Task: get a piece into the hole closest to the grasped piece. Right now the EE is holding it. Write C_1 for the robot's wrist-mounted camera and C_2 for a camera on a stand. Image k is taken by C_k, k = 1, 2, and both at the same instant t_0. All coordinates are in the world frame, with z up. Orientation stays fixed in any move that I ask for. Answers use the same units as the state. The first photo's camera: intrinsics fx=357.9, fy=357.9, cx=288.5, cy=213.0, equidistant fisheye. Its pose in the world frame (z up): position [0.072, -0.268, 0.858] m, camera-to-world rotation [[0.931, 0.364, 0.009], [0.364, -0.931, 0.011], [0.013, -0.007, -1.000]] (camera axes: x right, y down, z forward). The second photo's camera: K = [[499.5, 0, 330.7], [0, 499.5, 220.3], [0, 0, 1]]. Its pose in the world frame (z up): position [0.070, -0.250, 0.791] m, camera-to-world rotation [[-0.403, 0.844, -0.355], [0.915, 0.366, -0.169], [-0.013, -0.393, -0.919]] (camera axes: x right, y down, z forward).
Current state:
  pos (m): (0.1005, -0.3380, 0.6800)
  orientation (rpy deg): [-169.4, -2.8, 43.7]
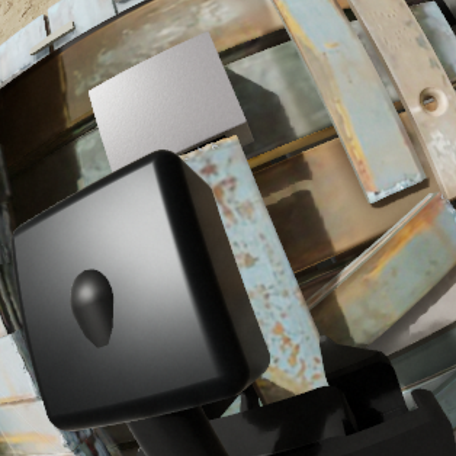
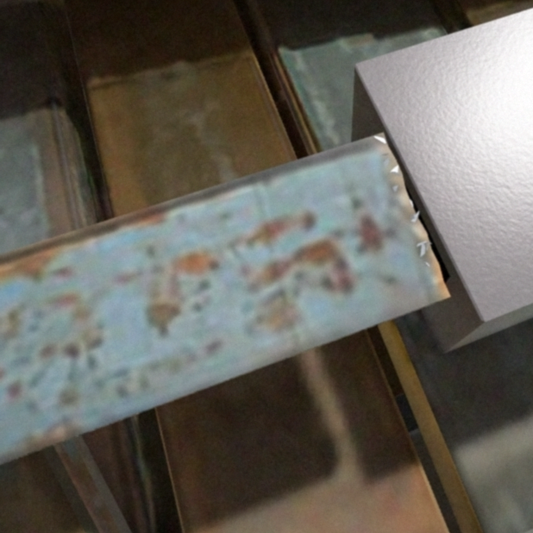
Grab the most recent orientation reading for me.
[-169.4, -2.8, 43.7]
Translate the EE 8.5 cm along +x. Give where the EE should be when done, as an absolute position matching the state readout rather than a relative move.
(0.1855, -0.3380, 0.6800)
